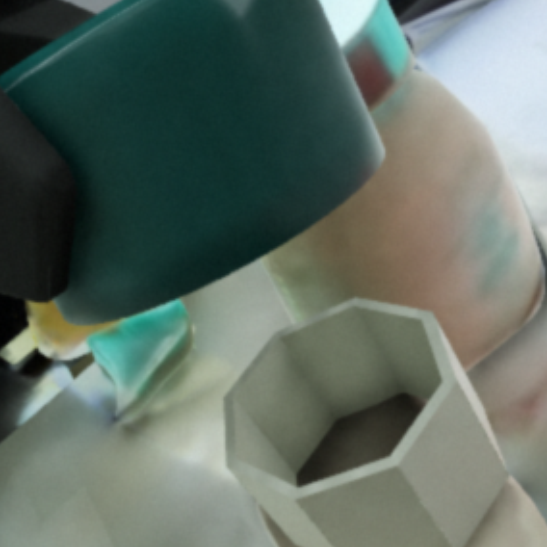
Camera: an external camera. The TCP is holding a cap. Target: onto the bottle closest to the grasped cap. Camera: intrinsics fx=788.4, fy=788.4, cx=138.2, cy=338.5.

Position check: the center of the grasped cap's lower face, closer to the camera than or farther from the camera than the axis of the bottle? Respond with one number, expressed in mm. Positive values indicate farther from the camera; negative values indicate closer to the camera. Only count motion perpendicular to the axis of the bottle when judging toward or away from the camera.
0.2
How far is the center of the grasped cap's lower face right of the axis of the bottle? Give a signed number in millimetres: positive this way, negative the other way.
-0.2
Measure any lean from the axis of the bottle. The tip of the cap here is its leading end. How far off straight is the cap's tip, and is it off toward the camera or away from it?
17°, toward the camera
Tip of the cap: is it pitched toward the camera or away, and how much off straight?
Toward, 17°
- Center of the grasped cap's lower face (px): (215, 229)
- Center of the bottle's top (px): (327, 389)
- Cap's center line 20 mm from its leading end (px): (118, 44)
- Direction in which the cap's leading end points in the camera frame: [0.48, 0.83, 0.28]
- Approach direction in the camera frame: [0.55, 0.65, 0.52]
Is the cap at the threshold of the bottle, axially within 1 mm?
No
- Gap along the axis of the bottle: 26.3 mm
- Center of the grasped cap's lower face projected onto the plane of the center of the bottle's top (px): (325, 389)
